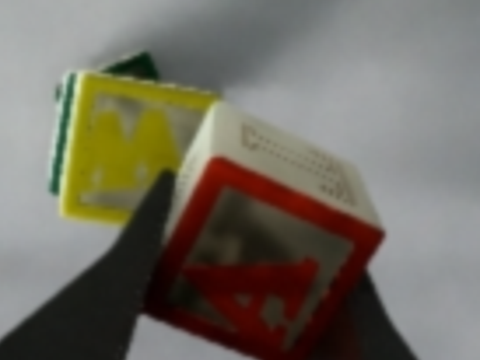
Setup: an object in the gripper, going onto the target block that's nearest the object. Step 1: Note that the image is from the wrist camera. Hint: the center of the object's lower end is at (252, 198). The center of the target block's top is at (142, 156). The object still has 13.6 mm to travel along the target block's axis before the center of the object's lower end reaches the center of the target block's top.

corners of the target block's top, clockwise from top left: (81, 71), (226, 95), (201, 236), (59, 218)
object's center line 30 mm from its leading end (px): (259, 274)
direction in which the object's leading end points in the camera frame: [-0.05, -0.36, 0.93]
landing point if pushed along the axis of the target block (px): (235, 186)

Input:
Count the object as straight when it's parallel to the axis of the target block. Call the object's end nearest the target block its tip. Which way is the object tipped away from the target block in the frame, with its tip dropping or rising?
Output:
rising

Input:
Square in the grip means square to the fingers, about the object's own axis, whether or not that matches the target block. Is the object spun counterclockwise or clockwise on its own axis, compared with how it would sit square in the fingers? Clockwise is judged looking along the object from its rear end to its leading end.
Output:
clockwise

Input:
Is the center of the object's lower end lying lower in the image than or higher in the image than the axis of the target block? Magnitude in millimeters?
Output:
lower, 7 mm

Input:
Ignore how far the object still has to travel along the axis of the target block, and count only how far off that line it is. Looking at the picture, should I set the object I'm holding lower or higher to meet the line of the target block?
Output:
higher

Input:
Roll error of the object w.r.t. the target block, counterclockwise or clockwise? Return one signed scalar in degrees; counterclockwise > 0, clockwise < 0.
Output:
-14

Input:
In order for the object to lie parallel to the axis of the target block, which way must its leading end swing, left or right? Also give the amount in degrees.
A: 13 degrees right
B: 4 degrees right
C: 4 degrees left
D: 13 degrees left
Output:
D

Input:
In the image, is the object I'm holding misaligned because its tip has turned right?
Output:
Yes
